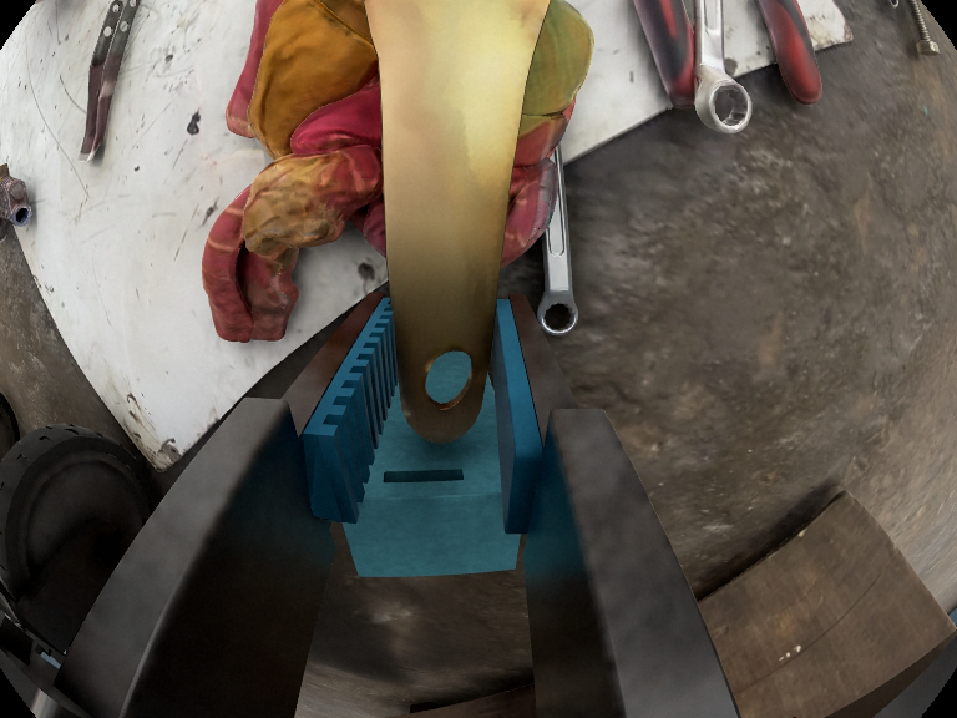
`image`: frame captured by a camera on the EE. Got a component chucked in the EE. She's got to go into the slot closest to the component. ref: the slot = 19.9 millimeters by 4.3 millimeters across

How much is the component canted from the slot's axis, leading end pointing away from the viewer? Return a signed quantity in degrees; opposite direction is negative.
2
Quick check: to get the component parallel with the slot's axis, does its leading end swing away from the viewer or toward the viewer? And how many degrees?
2 degrees toward
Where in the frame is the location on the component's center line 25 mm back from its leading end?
[440, 346]
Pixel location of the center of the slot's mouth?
[423, 476]
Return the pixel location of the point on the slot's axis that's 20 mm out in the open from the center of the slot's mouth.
[418, 408]
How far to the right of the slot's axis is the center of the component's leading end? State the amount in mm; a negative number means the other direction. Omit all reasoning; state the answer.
5
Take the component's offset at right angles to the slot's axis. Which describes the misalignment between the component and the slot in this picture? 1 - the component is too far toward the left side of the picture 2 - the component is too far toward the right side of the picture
2
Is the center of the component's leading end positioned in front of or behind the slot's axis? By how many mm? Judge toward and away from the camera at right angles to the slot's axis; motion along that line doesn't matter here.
2 mm behind
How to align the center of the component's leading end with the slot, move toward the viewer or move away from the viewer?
toward
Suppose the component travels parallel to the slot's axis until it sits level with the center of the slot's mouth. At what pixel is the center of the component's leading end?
[442, 469]
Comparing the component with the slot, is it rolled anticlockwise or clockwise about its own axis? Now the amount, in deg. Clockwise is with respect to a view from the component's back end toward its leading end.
2 degrees anticlockwise
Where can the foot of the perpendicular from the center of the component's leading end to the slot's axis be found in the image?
[421, 447]
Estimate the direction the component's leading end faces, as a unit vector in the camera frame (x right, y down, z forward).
[-0.04, 0.90, 0.44]
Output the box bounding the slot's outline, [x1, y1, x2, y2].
[382, 468, 463, 482]
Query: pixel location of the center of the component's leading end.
[441, 441]
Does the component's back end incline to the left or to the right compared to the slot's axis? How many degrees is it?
1 degree right
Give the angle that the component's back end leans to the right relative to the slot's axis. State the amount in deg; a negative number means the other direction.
1
